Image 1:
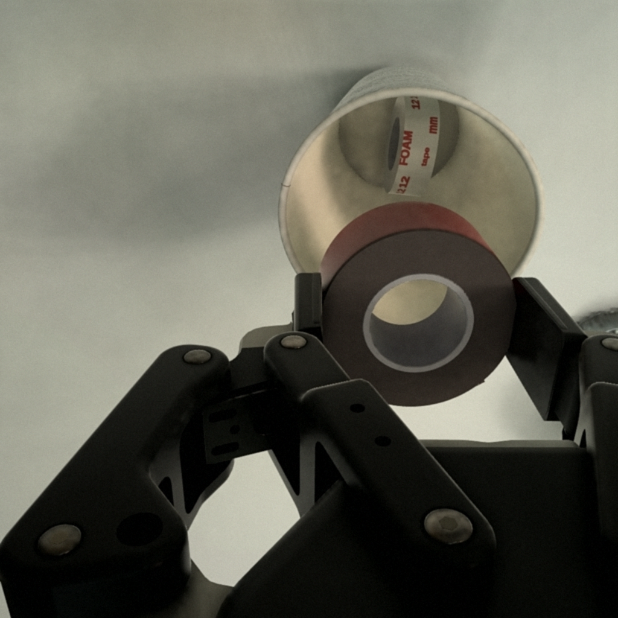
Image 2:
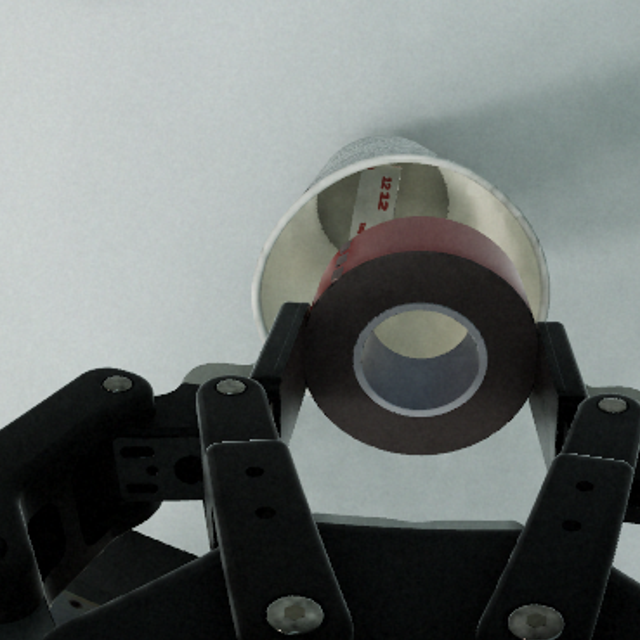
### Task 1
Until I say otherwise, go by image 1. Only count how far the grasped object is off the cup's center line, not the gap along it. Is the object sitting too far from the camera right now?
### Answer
Yes
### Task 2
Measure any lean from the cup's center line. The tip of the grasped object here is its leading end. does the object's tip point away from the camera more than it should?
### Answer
yes
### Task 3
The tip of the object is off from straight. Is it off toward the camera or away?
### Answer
away
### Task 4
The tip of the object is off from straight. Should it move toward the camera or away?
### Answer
toward
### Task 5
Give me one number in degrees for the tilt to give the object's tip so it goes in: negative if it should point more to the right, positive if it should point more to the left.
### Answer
-6°
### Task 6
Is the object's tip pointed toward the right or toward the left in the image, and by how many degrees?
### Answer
Toward the left, 6°
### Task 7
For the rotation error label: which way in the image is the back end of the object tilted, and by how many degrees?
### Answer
Right, 6°
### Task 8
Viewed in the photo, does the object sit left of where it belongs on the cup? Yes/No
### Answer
Yes
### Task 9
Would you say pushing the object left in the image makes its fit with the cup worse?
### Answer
Yes
